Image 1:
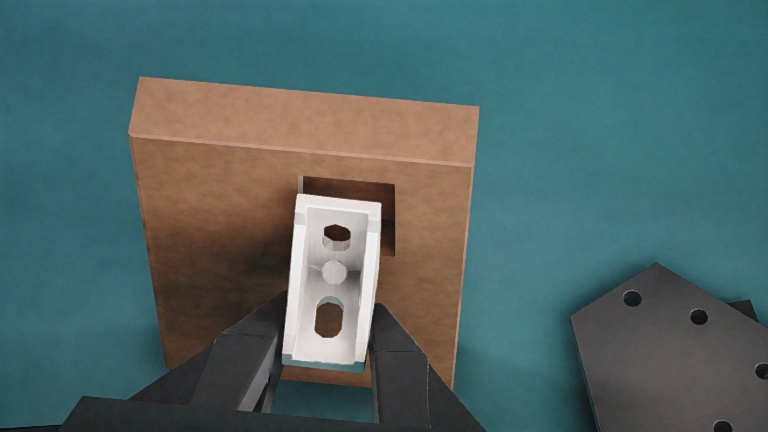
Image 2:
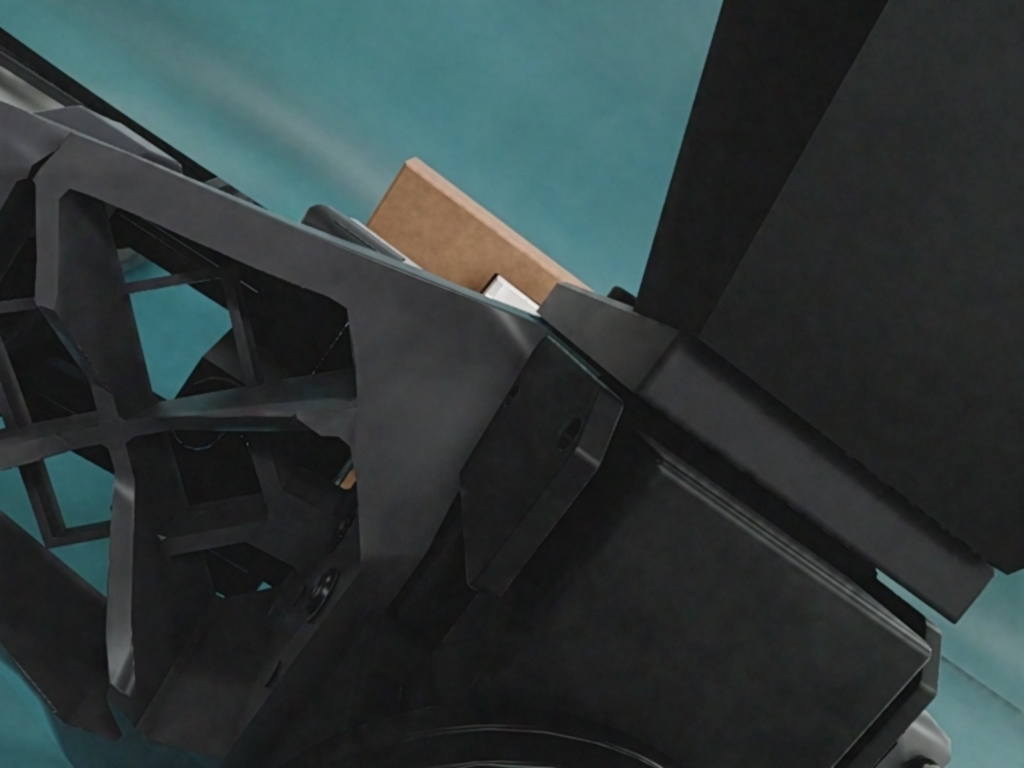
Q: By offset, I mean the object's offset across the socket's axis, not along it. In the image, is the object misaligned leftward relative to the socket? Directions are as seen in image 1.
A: Yes
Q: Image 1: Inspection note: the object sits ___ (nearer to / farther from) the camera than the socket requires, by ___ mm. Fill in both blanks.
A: Nearer to, 2.5 mm
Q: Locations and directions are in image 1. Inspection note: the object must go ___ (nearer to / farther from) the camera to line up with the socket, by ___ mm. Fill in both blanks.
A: Farther from, 2.5 mm
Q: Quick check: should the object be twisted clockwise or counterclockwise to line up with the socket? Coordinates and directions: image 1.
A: counterclockwise
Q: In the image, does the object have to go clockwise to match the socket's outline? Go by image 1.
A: No.
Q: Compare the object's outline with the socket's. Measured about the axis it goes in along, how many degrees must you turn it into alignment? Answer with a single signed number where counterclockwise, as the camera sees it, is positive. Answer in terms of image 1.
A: +2 degrees
